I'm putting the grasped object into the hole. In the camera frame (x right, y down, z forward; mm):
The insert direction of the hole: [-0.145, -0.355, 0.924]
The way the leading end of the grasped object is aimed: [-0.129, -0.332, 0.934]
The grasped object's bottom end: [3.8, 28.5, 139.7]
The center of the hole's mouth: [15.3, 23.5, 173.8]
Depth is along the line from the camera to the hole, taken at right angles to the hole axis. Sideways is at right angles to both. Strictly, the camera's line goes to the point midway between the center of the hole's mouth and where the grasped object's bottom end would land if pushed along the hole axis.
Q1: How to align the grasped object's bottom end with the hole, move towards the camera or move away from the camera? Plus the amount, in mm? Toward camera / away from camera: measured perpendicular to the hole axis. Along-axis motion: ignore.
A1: away, 12.7 mm
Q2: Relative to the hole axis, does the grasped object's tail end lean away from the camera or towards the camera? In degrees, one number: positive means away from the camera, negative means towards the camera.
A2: -2
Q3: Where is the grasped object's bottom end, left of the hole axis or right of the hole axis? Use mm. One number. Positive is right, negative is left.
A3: -12.7
